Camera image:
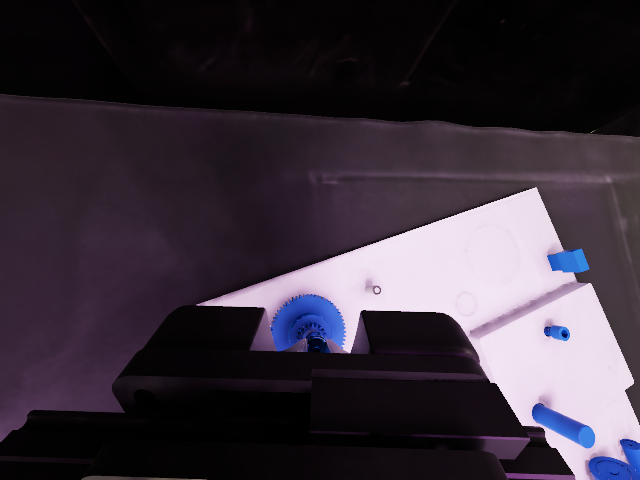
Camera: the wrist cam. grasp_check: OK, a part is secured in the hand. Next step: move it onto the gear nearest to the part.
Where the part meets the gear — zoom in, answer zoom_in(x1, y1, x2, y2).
zoom_in(260, 290, 360, 390)
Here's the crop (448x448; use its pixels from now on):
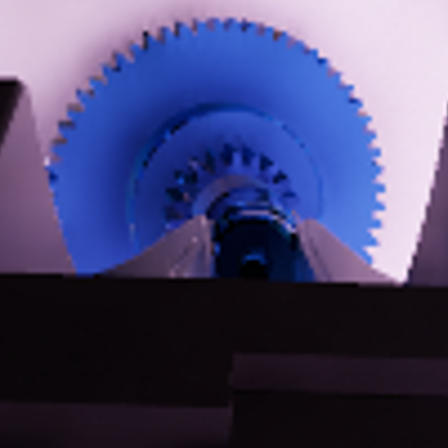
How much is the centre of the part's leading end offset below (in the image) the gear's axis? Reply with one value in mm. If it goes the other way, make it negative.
0.5
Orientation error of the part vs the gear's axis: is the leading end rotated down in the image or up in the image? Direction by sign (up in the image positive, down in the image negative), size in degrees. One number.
-7.6
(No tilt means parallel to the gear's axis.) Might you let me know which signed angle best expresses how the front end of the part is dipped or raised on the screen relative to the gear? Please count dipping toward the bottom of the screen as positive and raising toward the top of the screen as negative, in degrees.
+7.6°
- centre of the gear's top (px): (247, 239)
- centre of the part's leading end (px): (255, 254)
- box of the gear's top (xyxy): [198, 186, 295, 292]
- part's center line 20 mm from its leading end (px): (253, 272)
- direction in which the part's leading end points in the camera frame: [0.01, 0.29, 0.96]
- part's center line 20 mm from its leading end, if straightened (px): (284, 293)
